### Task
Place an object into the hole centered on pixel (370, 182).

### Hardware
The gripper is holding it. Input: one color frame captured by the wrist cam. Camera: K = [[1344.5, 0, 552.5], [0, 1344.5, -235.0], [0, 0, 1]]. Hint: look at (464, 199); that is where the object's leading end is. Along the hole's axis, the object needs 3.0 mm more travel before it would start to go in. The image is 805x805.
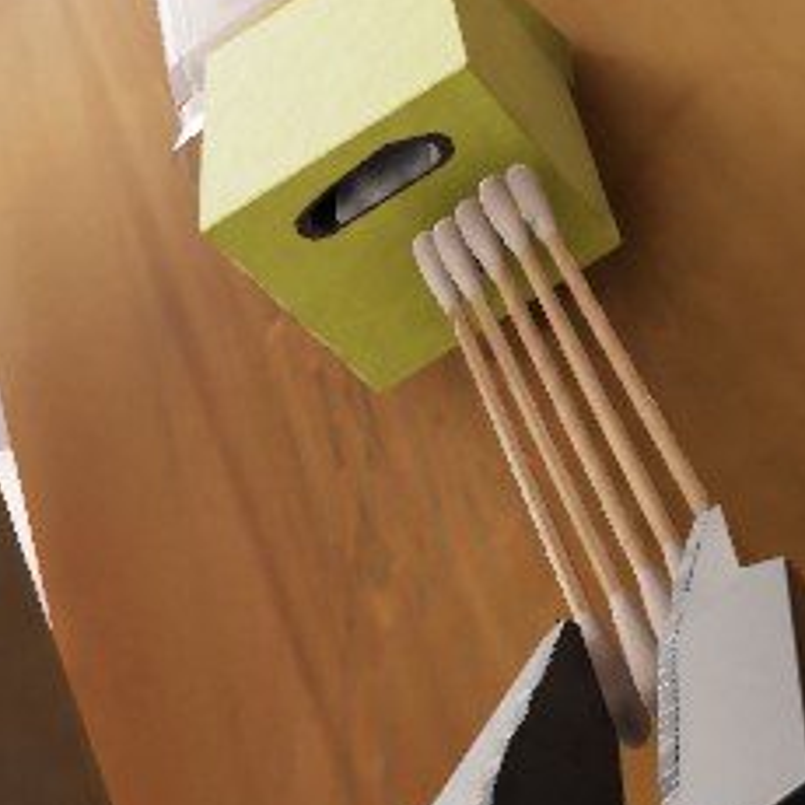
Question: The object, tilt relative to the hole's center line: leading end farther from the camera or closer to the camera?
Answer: closer
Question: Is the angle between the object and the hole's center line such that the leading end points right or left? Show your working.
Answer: Leading end at (464, 199)
50 mm back along its center line: (620, 520)
If it were straight, that would be at (533, 522)
The difference has a component of 89.1 px right
At about 9.09 px/mm, that's 89.1 / 9.09 = 9.8 mm
Its back end leans asin(9.8 / 50) = 11° that way, so its leading end points left
Answer: left
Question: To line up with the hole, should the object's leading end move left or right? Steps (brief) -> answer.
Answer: Leading end at (464, 199), hole at (370, 182)
Gap along the axis ≈ 3.0 mm
Pushed straight in, it lands at (461, 185)
Its miss has a component of 89.6 px right
Scale that way ≈ 7.12 px/mm
Offset = 89.6 / 7.12 = 12.6 mm
Answer: left
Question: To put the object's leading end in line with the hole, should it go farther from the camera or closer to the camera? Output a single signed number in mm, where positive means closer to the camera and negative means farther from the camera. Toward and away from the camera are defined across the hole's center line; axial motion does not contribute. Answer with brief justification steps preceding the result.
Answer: Leading end at (464, 199), hole at (370, 182)
Gap along the axis ≈ 3.0 mm
Pushed straight in, it lands at (461, 185)
Its miss has a component of 21.4 px farther from the camera
Scale that way ≈ 5.4 px/mm
Offset = 21.4 / 5.4 = 4.0 mm
Answer: 4.0
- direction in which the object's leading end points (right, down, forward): [-0.40, -0.47, 0.79]
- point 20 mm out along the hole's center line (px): (384, 290)
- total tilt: 13°
